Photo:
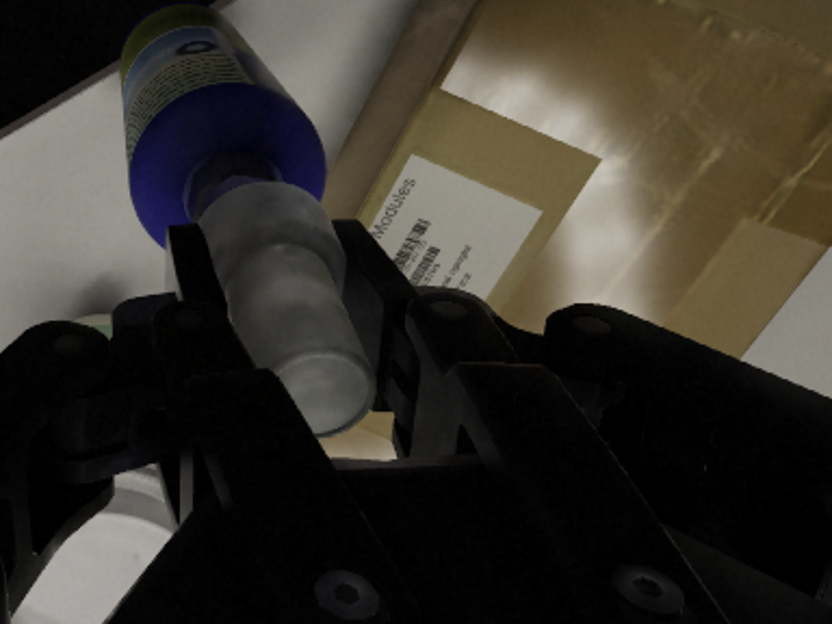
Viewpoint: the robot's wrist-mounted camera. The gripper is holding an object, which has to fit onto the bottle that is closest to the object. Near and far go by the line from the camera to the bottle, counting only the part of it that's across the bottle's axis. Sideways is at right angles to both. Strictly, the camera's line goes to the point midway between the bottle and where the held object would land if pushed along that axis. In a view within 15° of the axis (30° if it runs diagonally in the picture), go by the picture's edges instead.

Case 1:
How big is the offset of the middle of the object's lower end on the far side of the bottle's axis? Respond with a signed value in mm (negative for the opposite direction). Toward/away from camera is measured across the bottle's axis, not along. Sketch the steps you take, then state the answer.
Leading end at [261, 242], bottle at [242, 215]
Gap along the axis ≈ 21.0 mm
Pushed straight on, it lands at [243, 202]
Its miss has a component of 10.8 px closer to the camera
Scale that way ≈ 3.95 px/mm
Offset = 10.8 / 3.95 = 2.7 mm
=> -2.7
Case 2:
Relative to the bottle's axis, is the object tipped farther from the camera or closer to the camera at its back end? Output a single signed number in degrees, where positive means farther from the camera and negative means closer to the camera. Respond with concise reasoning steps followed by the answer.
Leading end at [261, 242]
30 mm back along its center line: [294, 334]
If it were straight, that would be at [294, 317]
The difference has a component of 16.7 px farther from the camera
At about 4.97 px/mm, that's 16.7 / 4.97 = 3.4 mm
Its back end leans asin(3.4 / 30) = 7° that way, so its leading end points closer to the camera
=> 7
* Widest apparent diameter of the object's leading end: 142 px
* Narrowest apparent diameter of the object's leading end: 117 px
